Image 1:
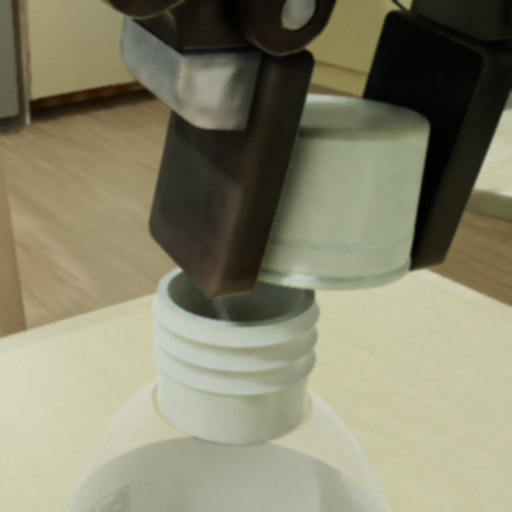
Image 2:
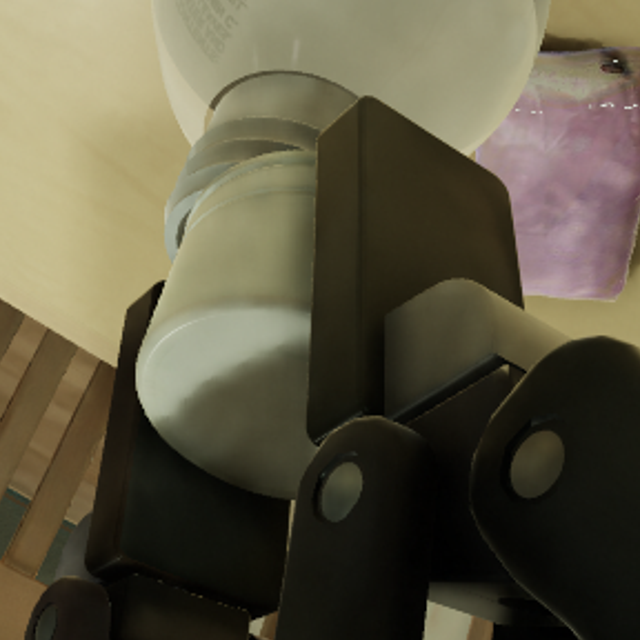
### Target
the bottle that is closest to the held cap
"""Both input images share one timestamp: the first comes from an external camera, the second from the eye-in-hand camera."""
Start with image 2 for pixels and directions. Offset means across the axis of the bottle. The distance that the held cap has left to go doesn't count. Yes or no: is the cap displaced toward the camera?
Yes
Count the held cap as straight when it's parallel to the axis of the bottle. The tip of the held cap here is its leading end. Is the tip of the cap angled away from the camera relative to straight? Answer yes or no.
yes
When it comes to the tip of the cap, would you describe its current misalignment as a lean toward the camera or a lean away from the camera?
Away
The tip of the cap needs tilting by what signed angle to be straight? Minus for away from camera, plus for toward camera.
+6.3°
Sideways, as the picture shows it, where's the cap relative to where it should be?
Too far right
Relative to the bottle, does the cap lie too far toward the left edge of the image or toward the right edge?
It lies too far toward the right edge.
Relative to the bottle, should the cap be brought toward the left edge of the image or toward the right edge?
It should be brought toward the left edge.
